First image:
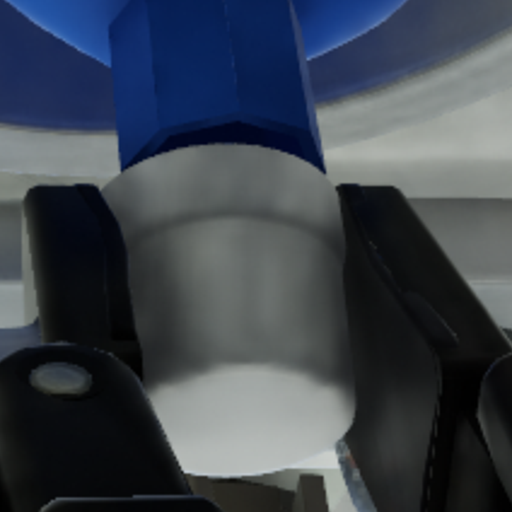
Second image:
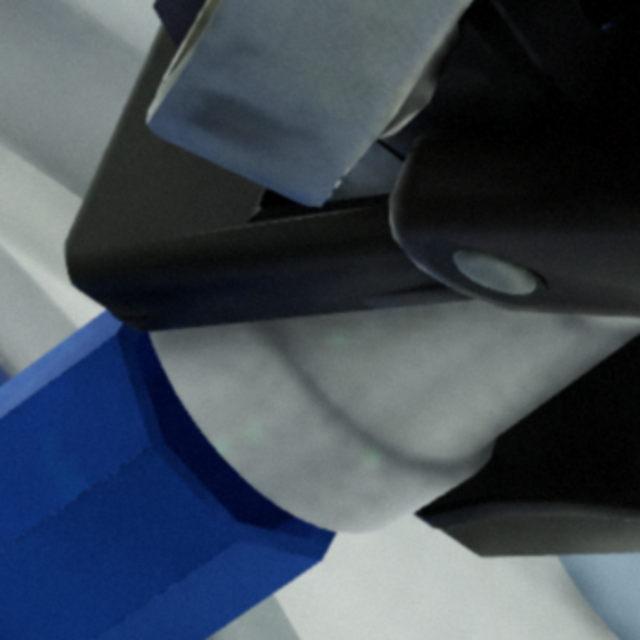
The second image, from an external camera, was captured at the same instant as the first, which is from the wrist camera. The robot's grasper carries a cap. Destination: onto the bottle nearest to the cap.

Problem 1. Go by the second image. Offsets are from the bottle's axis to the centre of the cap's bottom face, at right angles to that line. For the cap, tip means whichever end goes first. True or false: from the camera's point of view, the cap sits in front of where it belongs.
False

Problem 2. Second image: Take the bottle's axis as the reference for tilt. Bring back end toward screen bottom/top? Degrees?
Toward screen top, 2°

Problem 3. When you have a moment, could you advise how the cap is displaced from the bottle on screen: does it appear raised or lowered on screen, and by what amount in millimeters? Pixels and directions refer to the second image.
Raised, 2 mm
